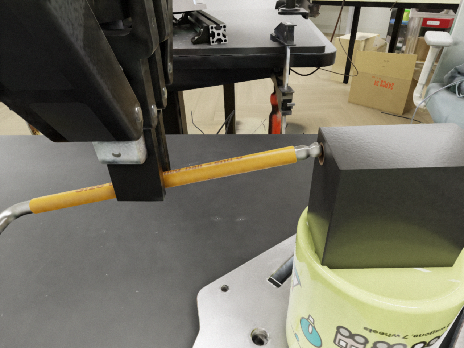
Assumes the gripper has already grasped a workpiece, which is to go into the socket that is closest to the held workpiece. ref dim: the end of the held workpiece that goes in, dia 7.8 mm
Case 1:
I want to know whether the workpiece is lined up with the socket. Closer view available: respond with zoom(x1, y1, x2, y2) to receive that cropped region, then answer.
zoom(230, 80, 330, 180)
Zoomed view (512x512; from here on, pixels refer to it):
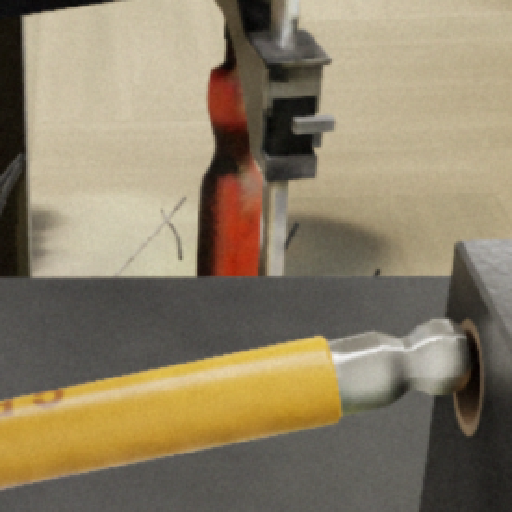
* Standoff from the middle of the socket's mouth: 0.9 mm
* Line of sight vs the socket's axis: 75°

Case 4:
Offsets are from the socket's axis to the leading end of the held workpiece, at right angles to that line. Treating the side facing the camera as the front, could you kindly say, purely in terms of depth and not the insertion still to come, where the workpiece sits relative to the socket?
In front of it
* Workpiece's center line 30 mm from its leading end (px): (123, 421)

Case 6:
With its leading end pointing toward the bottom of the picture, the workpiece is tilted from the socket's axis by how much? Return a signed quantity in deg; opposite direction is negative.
-10

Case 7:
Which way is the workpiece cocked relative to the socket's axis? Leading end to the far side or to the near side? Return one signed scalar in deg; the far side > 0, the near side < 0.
-5
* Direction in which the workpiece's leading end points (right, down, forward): [0.97, -0.19, -0.12]
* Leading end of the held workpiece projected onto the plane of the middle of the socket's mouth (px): (476, 351)
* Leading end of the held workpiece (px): (465, 351)
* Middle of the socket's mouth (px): (467, 377)
